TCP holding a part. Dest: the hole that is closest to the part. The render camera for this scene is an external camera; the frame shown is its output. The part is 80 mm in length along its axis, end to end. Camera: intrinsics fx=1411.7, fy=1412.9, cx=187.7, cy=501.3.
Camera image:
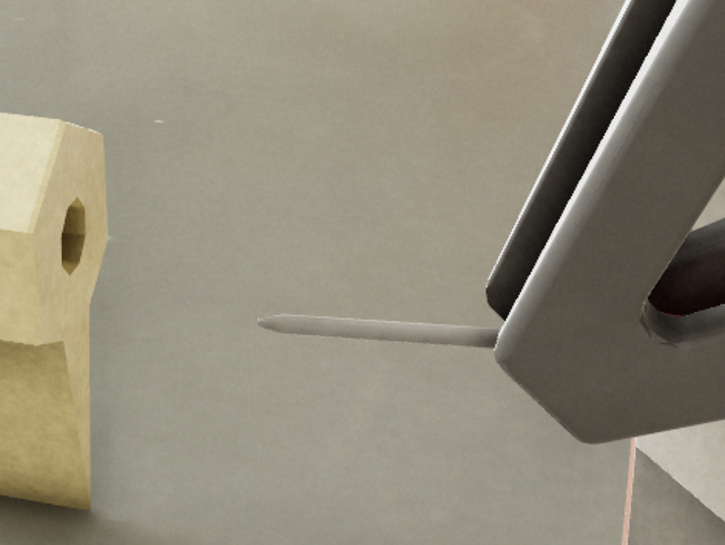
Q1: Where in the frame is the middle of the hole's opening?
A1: (73, 236)
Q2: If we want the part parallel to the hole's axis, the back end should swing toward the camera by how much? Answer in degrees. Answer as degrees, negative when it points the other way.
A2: -4
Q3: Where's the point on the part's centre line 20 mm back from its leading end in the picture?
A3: (441, 334)
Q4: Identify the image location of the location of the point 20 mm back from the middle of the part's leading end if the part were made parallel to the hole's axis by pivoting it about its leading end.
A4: (441, 349)
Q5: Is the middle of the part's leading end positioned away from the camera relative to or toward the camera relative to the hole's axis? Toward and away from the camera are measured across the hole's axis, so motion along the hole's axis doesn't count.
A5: away
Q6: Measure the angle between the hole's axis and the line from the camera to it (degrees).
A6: 72°
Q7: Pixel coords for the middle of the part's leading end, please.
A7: (257, 322)
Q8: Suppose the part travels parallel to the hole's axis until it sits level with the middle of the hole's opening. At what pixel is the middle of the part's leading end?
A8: (82, 297)
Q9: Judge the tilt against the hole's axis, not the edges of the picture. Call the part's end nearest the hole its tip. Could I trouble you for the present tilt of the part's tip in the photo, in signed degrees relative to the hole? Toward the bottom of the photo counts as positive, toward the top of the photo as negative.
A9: +4°
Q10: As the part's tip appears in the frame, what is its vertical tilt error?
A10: Tip tilted down
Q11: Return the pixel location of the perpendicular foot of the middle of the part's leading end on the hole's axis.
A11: (256, 261)
